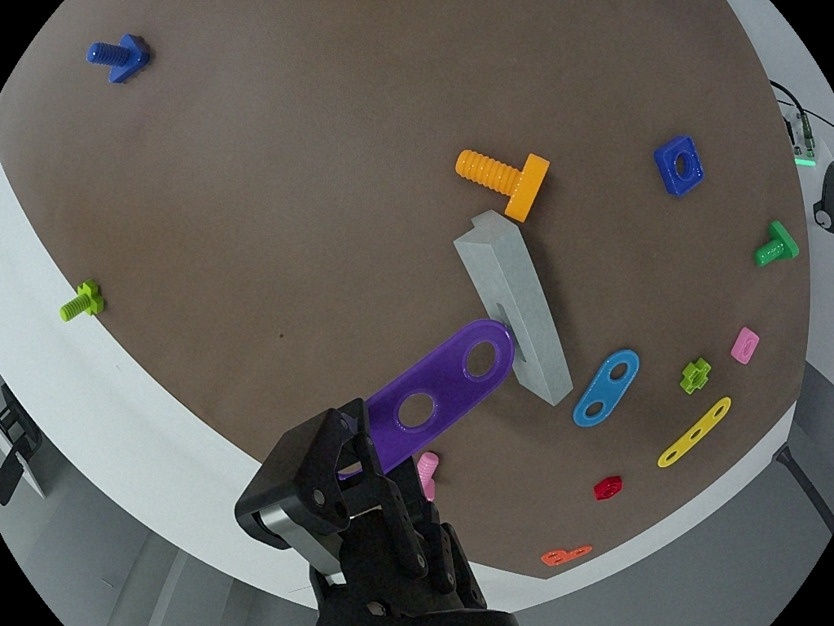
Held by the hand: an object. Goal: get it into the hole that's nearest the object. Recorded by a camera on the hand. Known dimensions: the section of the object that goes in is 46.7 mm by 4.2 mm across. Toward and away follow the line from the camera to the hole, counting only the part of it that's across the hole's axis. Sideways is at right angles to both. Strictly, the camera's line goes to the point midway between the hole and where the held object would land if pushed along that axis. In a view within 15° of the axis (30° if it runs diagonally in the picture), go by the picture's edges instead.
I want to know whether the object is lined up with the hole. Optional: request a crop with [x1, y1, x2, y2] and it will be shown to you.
[370, 220, 610, 460]
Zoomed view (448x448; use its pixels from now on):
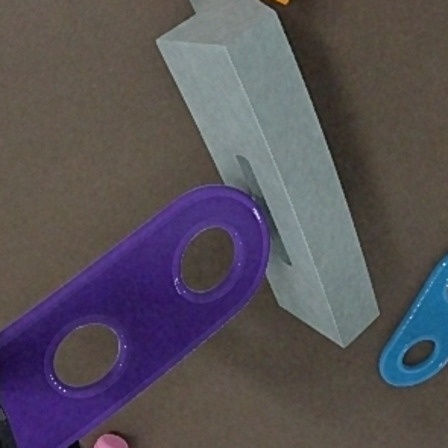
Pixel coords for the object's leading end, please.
(262, 214)
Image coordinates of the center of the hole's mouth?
(265, 213)
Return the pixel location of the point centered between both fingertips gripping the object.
(10, 400)
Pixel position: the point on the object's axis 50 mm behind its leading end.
(154, 303)
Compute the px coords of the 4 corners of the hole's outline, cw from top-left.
(234, 152), (247, 157), (293, 267), (280, 260)
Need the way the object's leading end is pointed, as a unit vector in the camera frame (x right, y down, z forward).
[0.79, -0.57, 0.22]
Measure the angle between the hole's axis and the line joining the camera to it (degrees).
69°
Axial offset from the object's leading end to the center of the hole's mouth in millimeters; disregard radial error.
1.0 mm
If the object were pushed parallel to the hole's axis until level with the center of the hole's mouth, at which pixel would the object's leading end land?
(265, 213)
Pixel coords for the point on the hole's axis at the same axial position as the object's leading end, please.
(263, 214)
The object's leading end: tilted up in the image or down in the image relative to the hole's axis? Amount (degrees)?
Up, 1°
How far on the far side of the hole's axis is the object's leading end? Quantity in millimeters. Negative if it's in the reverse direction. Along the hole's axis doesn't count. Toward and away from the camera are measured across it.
0.4
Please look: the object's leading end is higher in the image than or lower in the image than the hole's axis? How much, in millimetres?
Higher, 0.2 mm
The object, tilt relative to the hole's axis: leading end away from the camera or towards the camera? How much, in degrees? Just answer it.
Away, 2°
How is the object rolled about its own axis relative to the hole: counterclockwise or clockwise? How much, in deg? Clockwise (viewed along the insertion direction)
Counterclockwise, 1°
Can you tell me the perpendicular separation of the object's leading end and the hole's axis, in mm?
0.4 mm
